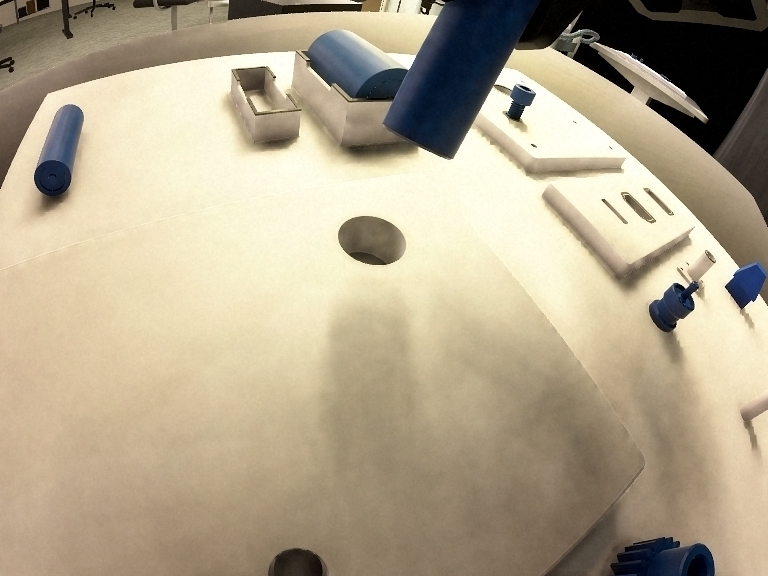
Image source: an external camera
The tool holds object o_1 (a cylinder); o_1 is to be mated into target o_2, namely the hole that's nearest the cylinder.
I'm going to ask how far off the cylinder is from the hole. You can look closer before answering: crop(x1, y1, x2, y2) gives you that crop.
crop(210, 0, 590, 380)
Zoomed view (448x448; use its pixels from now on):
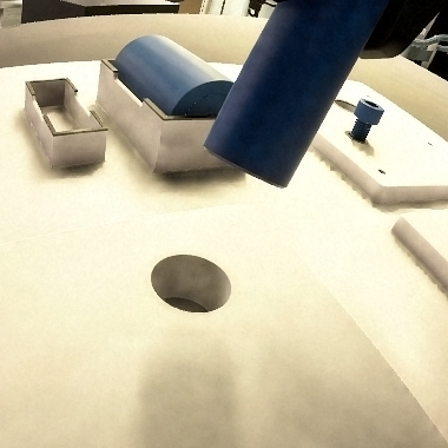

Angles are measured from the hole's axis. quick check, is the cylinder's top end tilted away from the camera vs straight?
yes

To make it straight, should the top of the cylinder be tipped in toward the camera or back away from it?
It should be tipped 22 degrees in toward the camera.

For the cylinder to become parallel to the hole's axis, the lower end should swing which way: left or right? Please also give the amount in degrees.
10 deg right

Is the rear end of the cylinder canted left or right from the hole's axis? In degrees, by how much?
10 deg right

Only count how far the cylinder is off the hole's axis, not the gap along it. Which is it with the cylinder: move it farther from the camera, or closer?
Move it closer to the camera, 2 mm.

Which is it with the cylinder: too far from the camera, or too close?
Too far from the camera, 2 mm.

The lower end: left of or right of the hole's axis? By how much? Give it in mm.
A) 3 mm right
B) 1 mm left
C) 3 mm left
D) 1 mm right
A

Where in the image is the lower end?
[243, 167]

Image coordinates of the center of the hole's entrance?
[191, 281]

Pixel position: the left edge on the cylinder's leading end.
[201, 147]

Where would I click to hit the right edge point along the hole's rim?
[231, 293]

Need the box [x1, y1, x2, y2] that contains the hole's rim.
[151, 254, 231, 311]

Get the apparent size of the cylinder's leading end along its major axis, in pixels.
94

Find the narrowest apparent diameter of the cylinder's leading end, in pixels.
7

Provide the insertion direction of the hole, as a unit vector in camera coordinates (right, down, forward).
[-0.21, 0.61, 0.76]

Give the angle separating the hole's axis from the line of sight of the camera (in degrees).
47

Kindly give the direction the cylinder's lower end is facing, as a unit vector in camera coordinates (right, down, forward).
[-0.43, 0.78, 0.44]

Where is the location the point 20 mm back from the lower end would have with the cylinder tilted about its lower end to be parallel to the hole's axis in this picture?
[278, 60]

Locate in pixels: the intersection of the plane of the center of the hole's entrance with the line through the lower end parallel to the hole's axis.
[209, 278]

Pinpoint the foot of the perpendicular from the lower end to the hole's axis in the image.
[223, 168]
